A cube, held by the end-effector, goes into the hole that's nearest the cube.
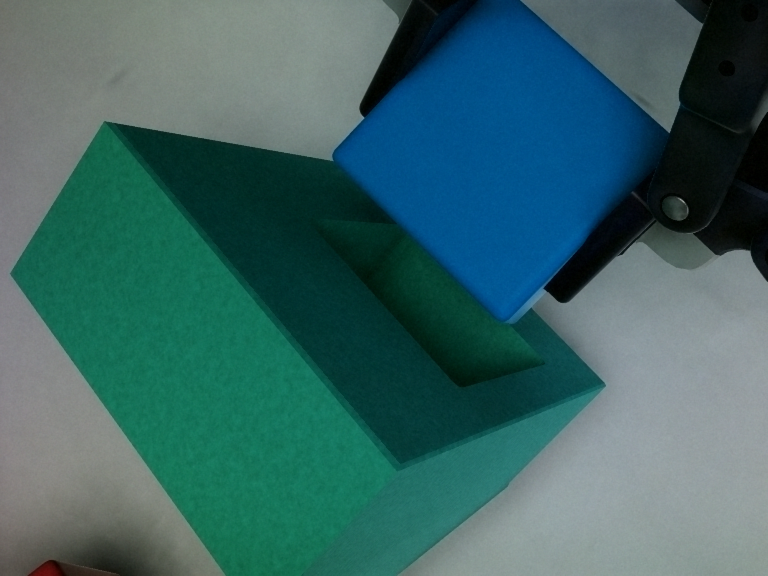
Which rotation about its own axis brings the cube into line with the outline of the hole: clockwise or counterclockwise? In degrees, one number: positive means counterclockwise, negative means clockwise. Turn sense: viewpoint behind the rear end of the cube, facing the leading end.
-11.4
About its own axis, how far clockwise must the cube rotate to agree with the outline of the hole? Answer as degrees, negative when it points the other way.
11.4
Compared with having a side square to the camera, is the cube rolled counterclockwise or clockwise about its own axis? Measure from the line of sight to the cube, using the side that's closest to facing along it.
Clockwise
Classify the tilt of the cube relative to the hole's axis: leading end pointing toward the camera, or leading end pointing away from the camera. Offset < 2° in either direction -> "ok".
Toward
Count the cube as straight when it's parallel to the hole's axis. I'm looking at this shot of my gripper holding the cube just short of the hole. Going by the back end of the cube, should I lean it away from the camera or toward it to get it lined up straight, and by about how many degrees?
Toward the camera, 16.2°
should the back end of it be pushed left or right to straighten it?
left
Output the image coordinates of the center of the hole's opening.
(433, 295)
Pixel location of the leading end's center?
(428, 249)
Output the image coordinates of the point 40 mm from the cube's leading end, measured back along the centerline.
(552, 120)
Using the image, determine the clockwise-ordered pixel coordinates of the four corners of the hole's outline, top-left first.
(304, 217), (414, 225), (547, 363), (458, 388)
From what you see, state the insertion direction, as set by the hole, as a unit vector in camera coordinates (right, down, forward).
[-0.59, 0.72, 0.36]
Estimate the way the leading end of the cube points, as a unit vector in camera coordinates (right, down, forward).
[-0.69, 0.72, 0.09]
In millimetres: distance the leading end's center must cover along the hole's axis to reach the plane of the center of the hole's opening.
8.3 mm
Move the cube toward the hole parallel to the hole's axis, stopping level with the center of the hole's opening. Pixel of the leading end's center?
(406, 276)
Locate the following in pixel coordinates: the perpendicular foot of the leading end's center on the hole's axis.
(455, 269)
